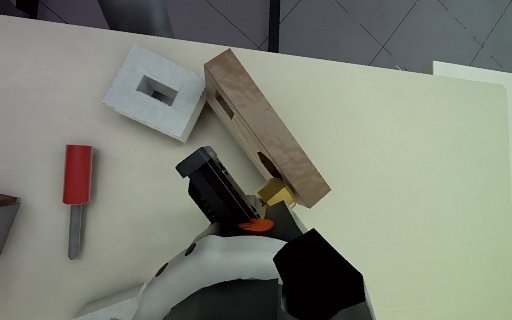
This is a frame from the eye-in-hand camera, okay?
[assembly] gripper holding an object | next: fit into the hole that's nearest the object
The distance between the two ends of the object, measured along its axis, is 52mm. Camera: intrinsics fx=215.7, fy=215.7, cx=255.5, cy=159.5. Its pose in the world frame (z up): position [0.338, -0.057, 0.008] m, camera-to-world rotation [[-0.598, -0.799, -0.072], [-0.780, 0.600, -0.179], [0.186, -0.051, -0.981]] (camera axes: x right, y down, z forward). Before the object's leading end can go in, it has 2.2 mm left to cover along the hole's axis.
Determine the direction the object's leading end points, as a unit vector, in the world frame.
[0.00, -1.00, -0.03]

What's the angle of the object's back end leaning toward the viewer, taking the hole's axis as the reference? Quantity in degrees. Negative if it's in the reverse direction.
1.8

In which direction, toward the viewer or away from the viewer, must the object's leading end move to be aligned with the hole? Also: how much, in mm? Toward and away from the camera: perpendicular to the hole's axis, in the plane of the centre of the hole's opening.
Unclear from this view: somewhere between 7 mm toward and 9 mm away. A closer look or another angle would help.

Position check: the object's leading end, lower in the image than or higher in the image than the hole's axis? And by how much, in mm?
20 mm lower

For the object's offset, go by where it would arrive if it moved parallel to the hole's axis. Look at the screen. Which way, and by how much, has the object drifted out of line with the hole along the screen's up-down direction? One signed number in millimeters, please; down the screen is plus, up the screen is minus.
+20 mm

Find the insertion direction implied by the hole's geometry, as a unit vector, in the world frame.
[0.00, -1.00, 0.00]

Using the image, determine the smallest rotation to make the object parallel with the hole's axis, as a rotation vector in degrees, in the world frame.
[-2, 0, 0]

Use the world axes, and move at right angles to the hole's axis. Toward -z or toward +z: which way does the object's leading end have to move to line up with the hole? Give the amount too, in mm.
Unclear from this view: somewhere between 19 mm -z and 6 mm -z. I'd look again from closer, or from another side.

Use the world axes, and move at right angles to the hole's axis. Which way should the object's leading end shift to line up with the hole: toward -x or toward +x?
+x

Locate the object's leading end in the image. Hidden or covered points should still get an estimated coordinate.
x=285, y=189

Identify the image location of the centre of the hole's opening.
x=270, y=167

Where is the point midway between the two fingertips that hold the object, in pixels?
x=252, y=212

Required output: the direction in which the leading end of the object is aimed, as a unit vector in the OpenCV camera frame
[0.78, -0.60, 0.21]

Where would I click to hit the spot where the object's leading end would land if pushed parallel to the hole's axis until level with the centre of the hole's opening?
x=287, y=187
